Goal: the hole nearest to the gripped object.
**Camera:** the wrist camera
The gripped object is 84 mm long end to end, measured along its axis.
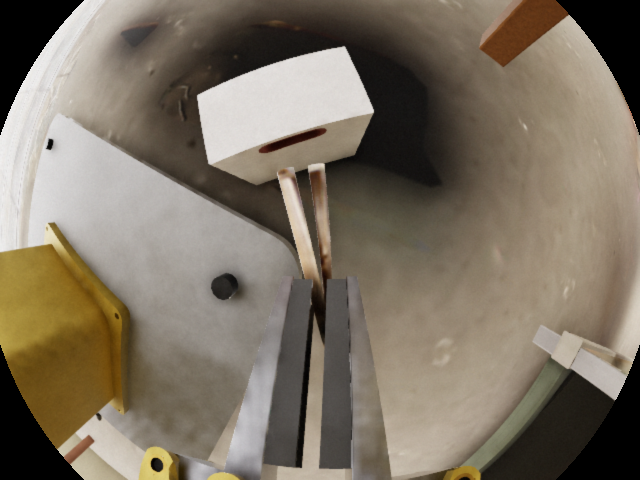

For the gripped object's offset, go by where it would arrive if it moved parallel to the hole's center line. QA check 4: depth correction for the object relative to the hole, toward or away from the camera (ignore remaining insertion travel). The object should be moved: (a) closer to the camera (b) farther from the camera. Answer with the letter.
a

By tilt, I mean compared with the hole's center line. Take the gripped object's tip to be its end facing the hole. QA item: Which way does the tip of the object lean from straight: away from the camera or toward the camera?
The tip leans 7° away from the camera.

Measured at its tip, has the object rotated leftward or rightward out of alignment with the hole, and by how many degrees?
Rightward, 6°

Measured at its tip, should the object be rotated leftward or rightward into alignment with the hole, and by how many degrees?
Leftward, 6°

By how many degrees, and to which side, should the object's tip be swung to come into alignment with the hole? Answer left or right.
6 degrees, left
